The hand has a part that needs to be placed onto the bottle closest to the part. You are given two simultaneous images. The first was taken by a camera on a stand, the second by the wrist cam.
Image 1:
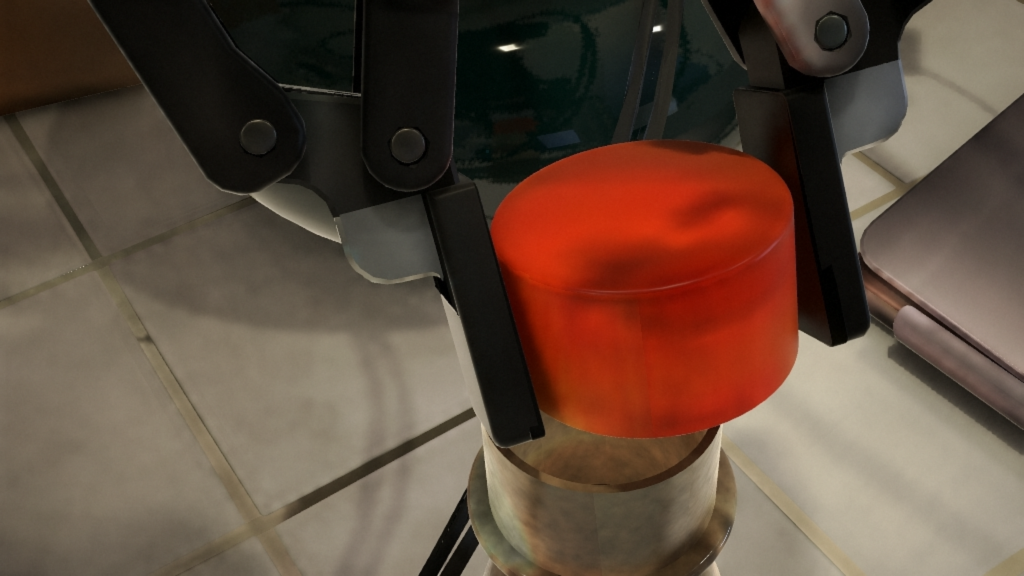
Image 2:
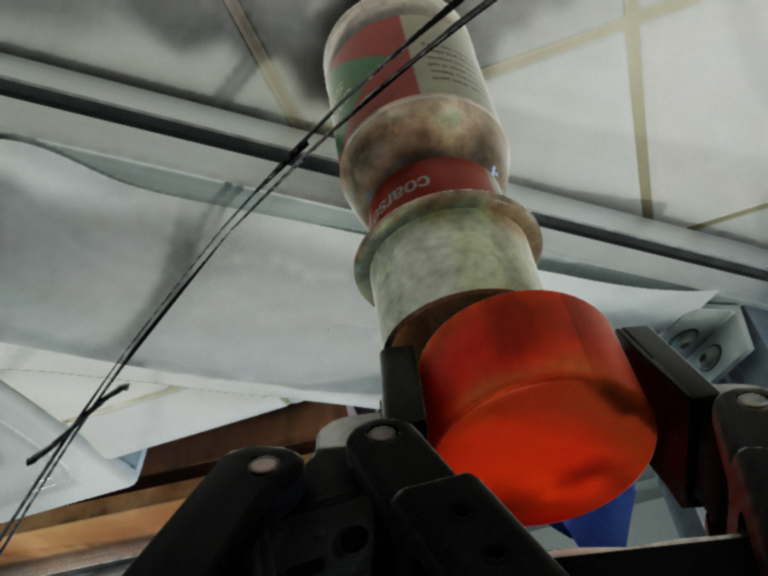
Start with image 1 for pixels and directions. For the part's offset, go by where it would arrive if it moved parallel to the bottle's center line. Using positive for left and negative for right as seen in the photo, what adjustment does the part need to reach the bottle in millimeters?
+8.0 mm
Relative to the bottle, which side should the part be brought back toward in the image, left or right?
Left
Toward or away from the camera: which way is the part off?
Away from the camera
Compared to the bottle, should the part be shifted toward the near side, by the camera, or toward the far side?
Toward the near side, 3.0 mm.
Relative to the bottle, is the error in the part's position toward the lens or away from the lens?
Away from the lens
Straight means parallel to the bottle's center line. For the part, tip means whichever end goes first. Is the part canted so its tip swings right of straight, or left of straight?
Right
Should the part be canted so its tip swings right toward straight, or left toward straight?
Left
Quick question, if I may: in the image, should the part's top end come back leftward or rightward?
It should come back 7° rightward.
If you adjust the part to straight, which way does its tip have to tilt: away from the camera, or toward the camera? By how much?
Away from the camera, 11 degrees
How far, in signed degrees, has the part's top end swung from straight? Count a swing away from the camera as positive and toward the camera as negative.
+11°
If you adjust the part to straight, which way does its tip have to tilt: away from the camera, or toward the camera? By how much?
Away from the camera, 11 degrees
